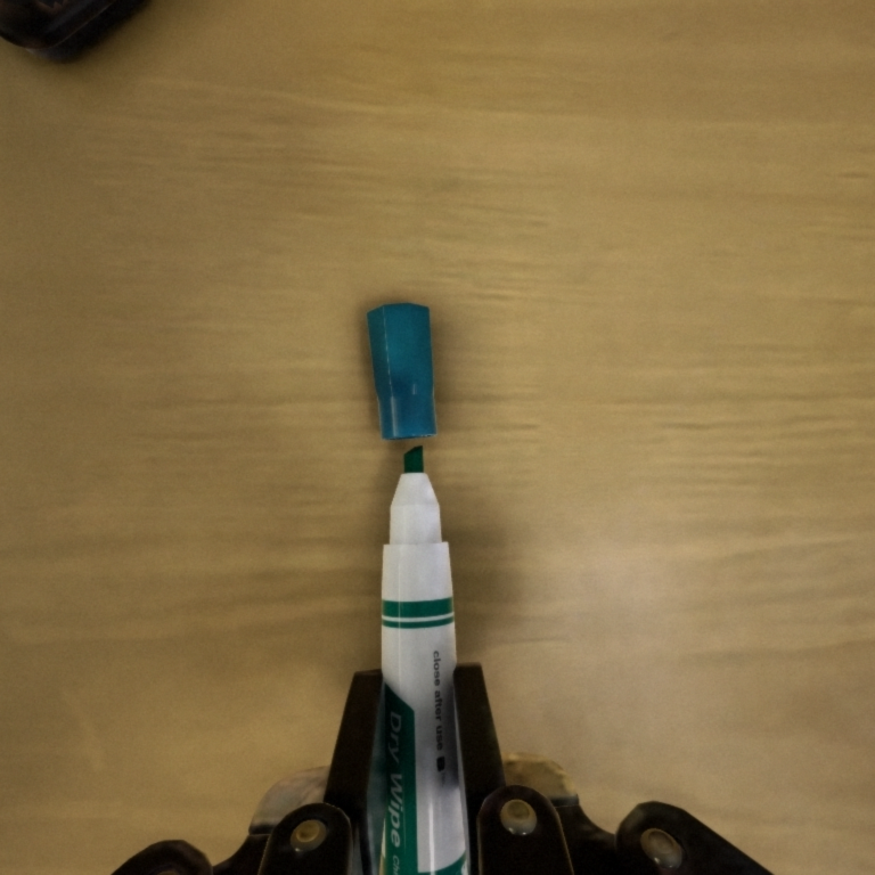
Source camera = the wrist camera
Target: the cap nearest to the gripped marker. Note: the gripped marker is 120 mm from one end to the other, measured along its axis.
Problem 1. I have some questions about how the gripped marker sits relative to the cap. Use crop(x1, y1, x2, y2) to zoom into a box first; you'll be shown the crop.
crop(360, 400, 490, 530)
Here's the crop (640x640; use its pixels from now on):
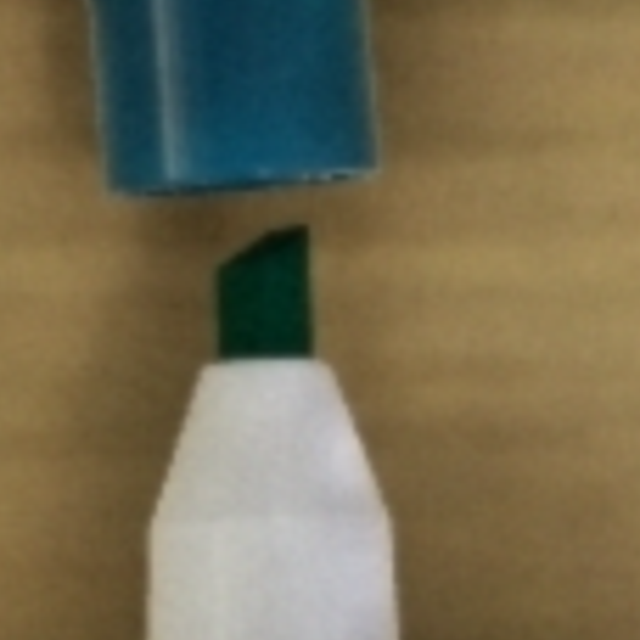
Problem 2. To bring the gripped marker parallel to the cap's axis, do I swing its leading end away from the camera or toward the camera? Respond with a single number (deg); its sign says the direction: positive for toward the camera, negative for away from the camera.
9
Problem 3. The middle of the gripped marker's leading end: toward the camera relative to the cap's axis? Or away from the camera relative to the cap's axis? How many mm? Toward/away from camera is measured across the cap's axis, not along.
Unclear from this view: somewhere between 14 mm toward and 16 mm away. I'd look again from closer, or from another side.
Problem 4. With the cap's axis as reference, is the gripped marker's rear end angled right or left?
Left
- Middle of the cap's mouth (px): [243, 185]
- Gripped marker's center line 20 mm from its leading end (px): [283, 615]
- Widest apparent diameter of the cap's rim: 246 px
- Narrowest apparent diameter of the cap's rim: 10 px
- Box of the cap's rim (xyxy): [121, 173, 365, 197]
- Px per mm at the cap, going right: 19.0
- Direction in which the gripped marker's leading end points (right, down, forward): [-0.04, -0.98, 0.20]
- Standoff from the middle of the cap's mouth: 2 mm
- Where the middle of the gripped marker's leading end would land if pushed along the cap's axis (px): [268, 182]
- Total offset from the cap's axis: 2 mm
